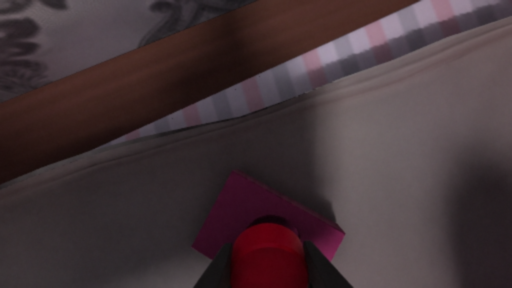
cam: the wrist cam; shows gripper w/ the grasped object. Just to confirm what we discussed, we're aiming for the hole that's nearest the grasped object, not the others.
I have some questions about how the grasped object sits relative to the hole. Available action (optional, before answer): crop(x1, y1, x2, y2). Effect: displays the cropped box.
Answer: crop(210, 148, 350, 288)
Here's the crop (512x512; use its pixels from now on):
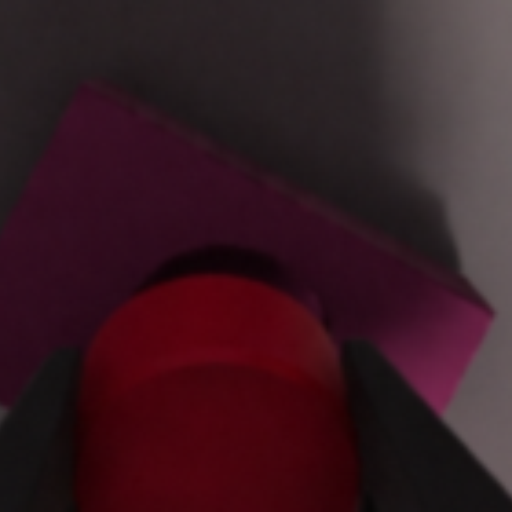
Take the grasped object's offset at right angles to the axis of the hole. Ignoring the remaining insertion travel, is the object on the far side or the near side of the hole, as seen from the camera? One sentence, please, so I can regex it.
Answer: It is on the near side.
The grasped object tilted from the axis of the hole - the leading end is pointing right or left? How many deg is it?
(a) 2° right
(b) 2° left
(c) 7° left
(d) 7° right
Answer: c
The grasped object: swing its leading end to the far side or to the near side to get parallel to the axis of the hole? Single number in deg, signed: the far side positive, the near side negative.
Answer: 16
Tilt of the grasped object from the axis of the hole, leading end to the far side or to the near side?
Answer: Near side
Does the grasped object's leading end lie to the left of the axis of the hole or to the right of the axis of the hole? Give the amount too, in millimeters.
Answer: Left, 1.1 mm
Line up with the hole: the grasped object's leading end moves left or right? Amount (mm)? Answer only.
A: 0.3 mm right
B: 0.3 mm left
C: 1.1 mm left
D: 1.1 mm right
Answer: D
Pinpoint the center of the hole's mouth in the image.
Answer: (224, 356)
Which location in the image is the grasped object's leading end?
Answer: (211, 392)
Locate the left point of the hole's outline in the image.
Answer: (117, 338)
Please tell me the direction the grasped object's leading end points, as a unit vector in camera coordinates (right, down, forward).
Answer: [0.01, -0.24, 0.97]
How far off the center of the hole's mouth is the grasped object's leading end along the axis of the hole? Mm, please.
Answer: 31.5 mm
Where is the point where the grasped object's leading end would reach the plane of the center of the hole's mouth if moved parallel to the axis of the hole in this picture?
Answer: (222, 312)
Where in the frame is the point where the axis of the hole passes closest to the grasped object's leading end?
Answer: (214, 448)
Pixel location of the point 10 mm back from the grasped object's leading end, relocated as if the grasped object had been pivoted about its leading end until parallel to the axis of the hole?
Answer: (206, 428)
